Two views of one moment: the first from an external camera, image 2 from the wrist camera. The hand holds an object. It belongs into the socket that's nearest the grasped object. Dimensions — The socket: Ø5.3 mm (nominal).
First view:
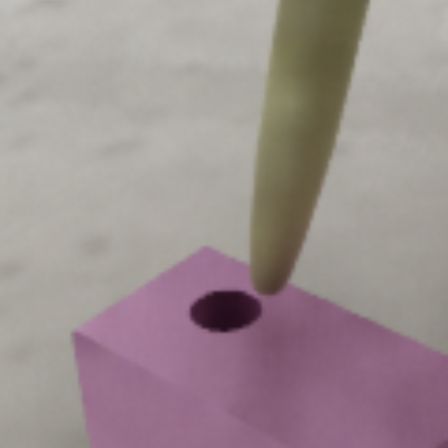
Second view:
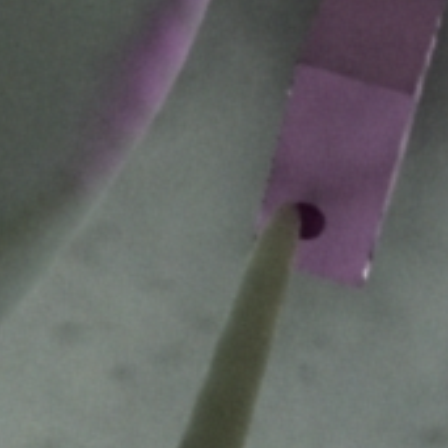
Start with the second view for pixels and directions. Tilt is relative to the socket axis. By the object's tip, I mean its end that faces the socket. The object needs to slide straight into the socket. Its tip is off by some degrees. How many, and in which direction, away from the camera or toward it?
17 degrees, away from the camera.
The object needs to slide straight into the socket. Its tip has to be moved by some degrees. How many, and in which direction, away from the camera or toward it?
17 degrees, toward the camera.
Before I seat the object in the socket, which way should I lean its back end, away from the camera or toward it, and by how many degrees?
Away from the camera, by 17 degrees.
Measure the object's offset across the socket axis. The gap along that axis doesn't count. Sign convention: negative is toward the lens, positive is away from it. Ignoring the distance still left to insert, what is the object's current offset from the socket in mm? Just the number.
-2.1
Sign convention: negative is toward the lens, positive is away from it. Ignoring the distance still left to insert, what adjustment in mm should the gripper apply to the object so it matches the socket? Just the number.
2.1
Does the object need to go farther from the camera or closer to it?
Farther from the camera, by 2.1 mm.
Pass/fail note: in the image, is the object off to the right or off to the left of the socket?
Off to the left
